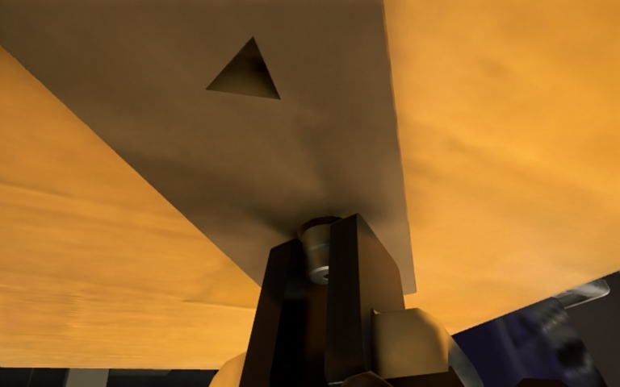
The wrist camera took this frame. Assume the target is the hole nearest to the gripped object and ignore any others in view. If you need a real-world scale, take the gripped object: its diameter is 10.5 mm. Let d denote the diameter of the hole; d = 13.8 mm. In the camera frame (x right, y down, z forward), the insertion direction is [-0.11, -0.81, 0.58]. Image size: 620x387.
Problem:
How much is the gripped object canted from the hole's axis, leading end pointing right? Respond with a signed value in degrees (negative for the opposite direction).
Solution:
1
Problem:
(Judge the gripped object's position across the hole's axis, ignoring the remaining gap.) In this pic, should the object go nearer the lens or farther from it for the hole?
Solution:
Farther
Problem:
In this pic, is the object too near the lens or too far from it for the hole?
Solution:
Too near
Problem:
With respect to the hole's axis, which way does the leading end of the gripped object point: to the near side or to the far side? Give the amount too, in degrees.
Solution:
far side, 1 degree
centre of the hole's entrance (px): (324, 230)
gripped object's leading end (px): (323, 234)
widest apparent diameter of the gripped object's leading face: 43 px
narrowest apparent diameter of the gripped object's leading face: 22 px
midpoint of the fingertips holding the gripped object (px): (336, 256)
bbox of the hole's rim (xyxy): [297, 216, 350, 243]
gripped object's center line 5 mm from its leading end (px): (326, 253)
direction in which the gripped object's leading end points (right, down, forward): [-0.09, -0.80, 0.59]
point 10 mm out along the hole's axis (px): (329, 266)
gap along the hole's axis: 4 mm
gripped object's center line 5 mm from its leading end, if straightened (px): (326, 253)
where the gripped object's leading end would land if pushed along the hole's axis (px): (321, 220)
